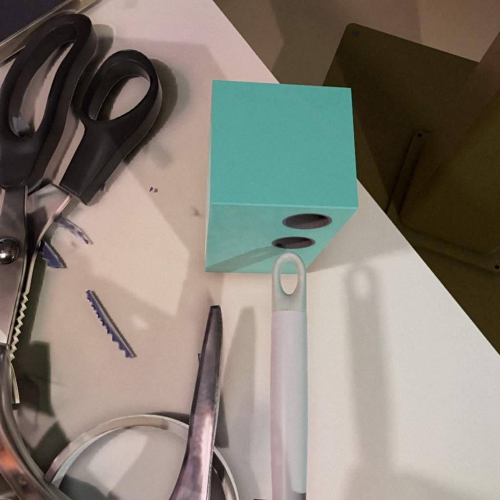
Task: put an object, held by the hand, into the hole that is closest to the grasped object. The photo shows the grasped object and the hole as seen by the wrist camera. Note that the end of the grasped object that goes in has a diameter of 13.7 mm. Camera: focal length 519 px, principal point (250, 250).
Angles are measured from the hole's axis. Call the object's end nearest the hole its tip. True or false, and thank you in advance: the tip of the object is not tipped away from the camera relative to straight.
False

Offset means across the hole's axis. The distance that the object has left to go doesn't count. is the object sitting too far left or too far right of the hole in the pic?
too far left

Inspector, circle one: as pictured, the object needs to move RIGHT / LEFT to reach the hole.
Right
